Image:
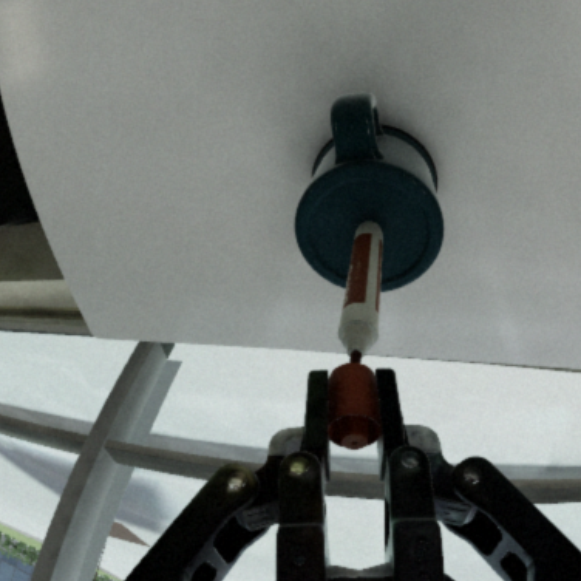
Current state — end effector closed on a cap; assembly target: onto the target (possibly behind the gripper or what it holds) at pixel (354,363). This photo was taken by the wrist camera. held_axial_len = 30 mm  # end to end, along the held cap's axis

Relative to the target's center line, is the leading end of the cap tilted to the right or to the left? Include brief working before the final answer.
Leading end at [352, 379]
30 mm back along its center line: [354, 441]
If it were straight, that would be at [345, 445]
The difference has a component of 8.8 px to the right
At about 2.97 px/mm, that's 8.8 / 2.97 = 3.0 mm
Its tail end leans asin(3.0 / 30) = 6° that way, so its leading end points to the left
=> left

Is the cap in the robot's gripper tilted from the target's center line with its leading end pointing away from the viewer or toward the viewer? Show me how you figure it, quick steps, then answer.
Leading end at [352, 379]
30 mm back along its center line: [354, 441]
If it were straight, that would be at [345, 445]
The difference has a component of 4.3 px toward the viewer
At about 1.54 px/mm, that's 4.3 / 1.54 = 2.8 mm
Its tail end leans asin(2.8 / 30) = 5° that way, so its leading end points away from the viewer
=> away

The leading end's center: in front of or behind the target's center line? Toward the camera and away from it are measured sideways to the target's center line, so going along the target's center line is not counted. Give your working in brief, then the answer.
Leading end at [352, 379], target at [354, 363]
Gap along the axis ≈ 9.8 mm
Pushed straight on, it lands at [354, 361]
Its miss has a component of 2.6 px toward the viewer
Scale that way ≈ 1.69 px/mm
Offset = 2.6 / 1.69 = 1.5 mm
=> in front
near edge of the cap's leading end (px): [354, 361]
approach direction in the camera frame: [0.08, -0.73, 0.68]
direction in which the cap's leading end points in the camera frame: [-0.03, -0.67, 0.74]
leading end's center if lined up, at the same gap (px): [352, 382]
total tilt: 8 degrees
